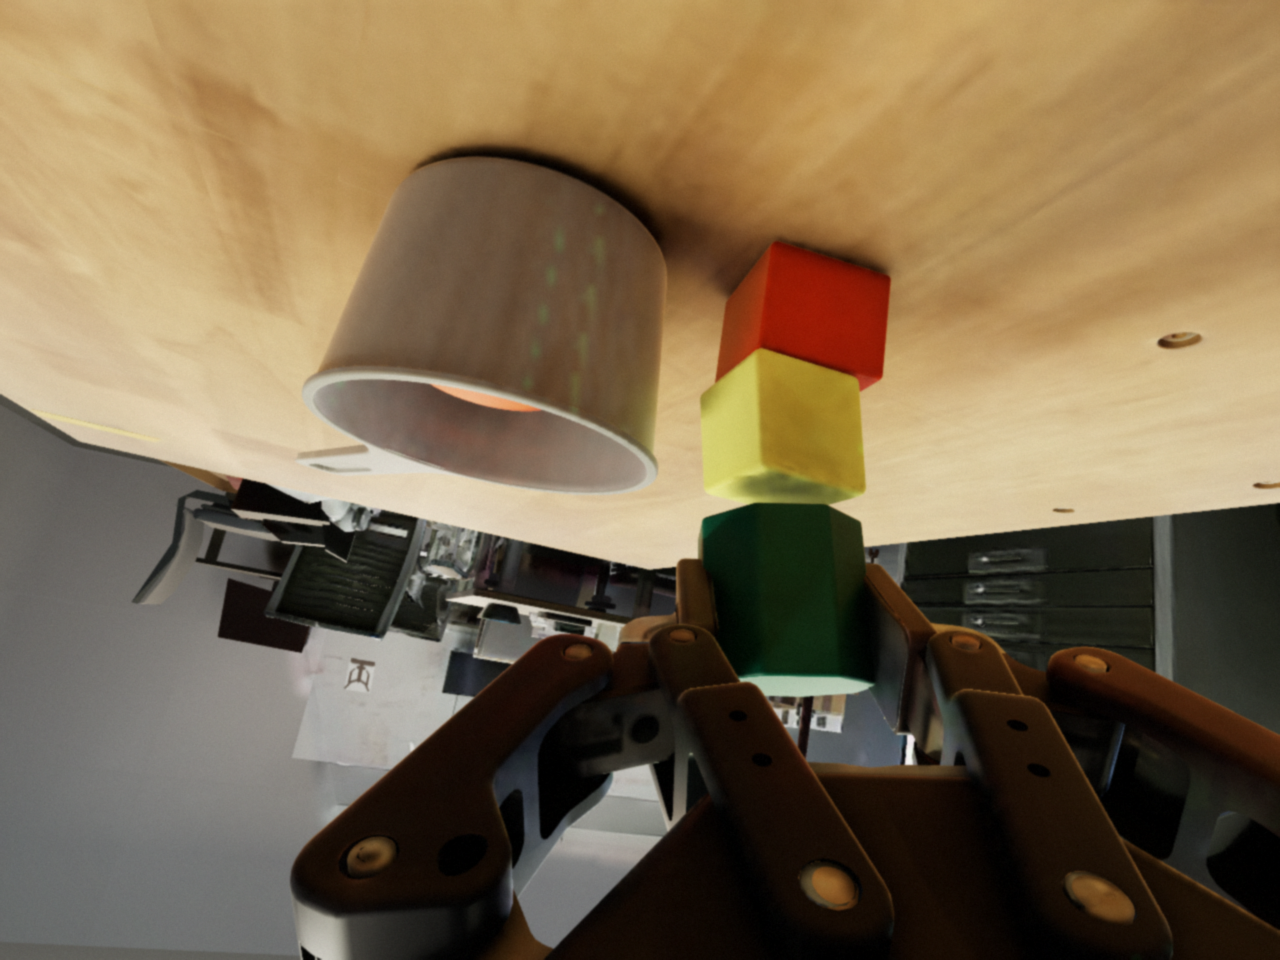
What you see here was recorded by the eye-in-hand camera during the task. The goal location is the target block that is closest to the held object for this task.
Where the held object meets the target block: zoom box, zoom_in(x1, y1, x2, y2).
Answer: zoom_in(620, 390, 930, 700)
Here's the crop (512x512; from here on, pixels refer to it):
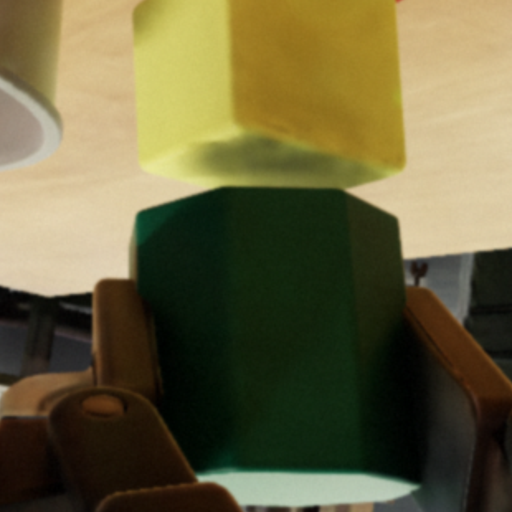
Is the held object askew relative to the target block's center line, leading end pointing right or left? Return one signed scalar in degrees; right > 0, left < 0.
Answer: -10
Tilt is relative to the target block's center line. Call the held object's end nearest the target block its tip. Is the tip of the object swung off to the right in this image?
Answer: No.
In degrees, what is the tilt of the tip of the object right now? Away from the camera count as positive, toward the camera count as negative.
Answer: +8°
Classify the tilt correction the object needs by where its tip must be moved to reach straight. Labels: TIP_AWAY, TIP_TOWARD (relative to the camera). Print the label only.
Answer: TIP_TOWARD
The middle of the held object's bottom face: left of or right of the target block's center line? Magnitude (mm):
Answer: Right, 0.3 mm
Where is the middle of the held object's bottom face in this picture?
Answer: (257, 230)
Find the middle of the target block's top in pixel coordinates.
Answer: (262, 175)
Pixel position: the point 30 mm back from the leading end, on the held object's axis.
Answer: (269, 435)
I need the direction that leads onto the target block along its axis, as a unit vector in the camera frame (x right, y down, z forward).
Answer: [0.17, -0.95, 0.25]
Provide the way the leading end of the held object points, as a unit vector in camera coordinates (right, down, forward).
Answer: [0.02, -0.92, 0.40]
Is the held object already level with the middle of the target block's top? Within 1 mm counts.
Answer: No
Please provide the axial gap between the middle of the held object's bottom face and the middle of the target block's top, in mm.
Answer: 8.8 mm
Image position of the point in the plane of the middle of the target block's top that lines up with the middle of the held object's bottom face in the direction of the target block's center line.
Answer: (264, 174)
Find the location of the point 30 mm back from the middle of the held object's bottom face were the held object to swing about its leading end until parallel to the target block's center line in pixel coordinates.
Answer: (232, 434)
